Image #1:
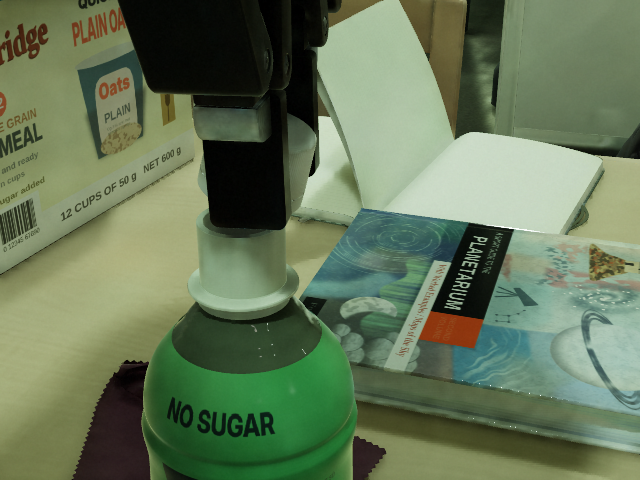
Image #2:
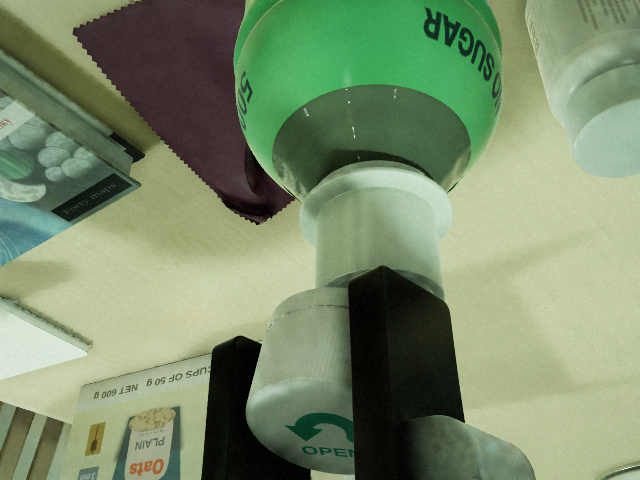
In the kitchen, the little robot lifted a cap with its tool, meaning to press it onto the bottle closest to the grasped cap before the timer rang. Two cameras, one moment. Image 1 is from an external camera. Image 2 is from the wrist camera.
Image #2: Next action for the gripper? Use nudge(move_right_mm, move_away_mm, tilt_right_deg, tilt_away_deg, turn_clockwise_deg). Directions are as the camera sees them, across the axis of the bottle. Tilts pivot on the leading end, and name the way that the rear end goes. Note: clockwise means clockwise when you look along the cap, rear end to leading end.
nudge(7.1, -5.1, 9, 12, 0)
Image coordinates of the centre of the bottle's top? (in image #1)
[240, 218]
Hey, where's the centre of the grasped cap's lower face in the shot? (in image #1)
[249, 189]
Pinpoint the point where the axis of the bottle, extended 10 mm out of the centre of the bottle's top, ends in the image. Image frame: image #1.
[239, 185]
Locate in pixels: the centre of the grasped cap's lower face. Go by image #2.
[344, 340]
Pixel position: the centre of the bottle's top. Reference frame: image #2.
[379, 304]
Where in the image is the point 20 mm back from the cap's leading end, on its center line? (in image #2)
[327, 429]
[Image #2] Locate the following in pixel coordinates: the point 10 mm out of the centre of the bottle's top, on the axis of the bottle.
[382, 350]
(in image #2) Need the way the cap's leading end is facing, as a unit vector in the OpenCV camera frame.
[0.18, -0.67, 0.72]
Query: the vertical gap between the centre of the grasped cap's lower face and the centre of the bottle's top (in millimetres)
5.1 mm
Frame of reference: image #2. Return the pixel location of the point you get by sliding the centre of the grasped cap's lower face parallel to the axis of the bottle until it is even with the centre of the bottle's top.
[344, 317]
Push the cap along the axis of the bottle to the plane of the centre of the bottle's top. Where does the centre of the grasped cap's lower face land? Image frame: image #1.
[250, 206]
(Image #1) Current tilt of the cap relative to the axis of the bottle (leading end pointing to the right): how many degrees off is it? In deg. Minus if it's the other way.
-14
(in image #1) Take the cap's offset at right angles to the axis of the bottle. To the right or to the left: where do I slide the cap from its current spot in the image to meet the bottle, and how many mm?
To the left, 3.0 mm
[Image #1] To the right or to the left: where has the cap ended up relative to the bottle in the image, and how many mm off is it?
To the right, 3.0 mm
